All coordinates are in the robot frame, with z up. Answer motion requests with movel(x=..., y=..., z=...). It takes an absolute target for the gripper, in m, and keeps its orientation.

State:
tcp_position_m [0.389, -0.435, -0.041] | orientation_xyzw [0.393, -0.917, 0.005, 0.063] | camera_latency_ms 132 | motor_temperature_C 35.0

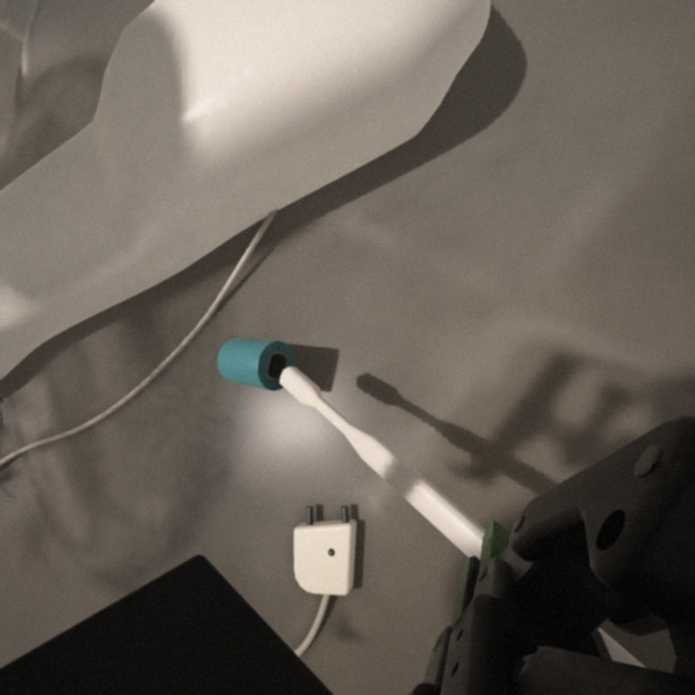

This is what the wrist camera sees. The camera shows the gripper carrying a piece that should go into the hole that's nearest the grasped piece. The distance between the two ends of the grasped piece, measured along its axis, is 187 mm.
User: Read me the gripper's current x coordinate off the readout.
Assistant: 0.389

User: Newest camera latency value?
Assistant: 132 ms
